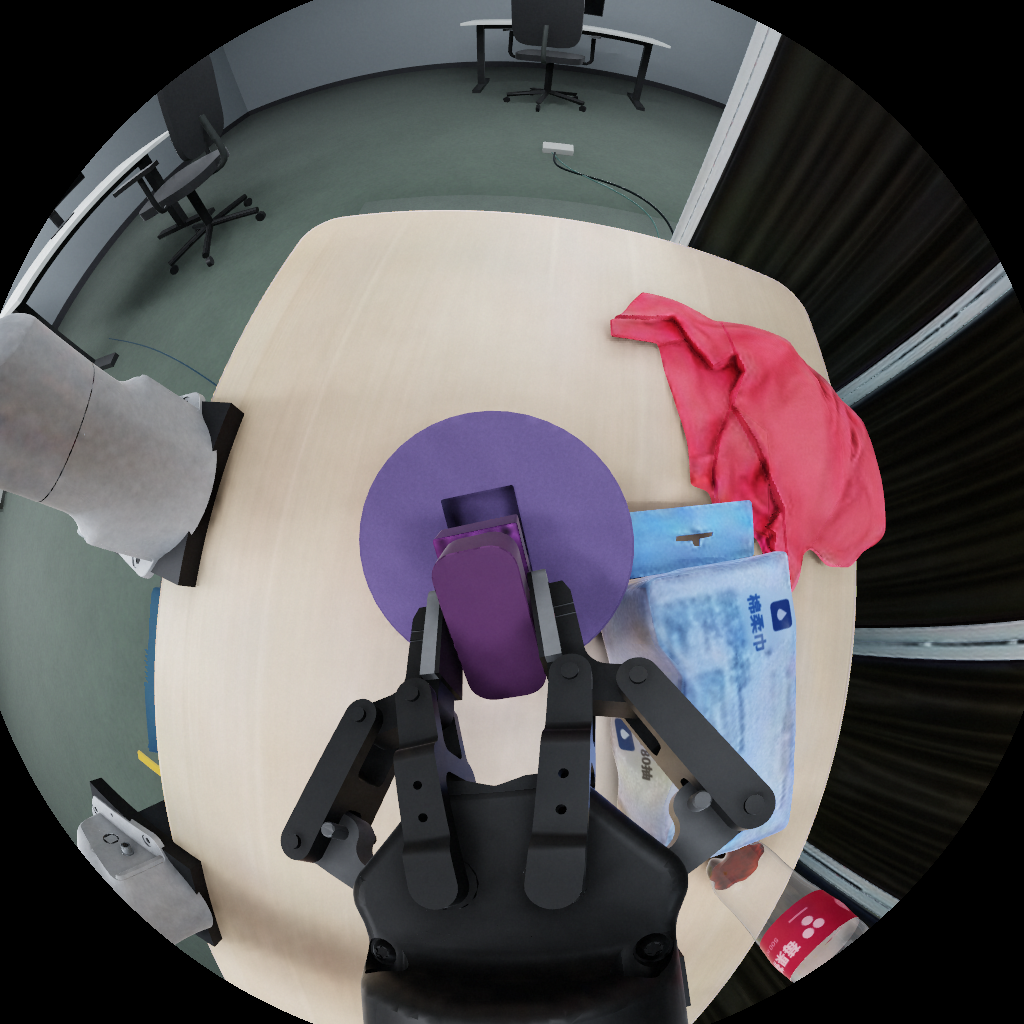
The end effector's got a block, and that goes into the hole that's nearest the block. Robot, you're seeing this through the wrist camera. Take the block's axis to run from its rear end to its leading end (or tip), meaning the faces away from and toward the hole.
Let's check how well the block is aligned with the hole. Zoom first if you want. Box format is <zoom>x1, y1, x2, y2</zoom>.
<zoom>340, 430, 590, 680</zoom>
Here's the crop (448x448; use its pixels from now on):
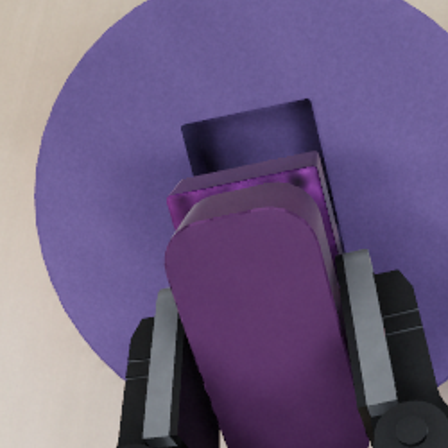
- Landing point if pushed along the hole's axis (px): (291, 242)
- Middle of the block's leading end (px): (282, 292)

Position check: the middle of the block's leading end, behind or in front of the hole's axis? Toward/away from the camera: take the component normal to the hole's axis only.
Behind

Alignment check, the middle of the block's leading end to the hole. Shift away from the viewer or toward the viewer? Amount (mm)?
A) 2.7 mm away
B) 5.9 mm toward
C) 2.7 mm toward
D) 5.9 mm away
C
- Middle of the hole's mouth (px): (273, 229)
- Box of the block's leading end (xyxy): [179, 147, 376, 413]
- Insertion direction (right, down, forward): [0.04, -0.20, 0.98]
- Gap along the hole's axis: 34.1 mm
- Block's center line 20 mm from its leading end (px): (276, 332)
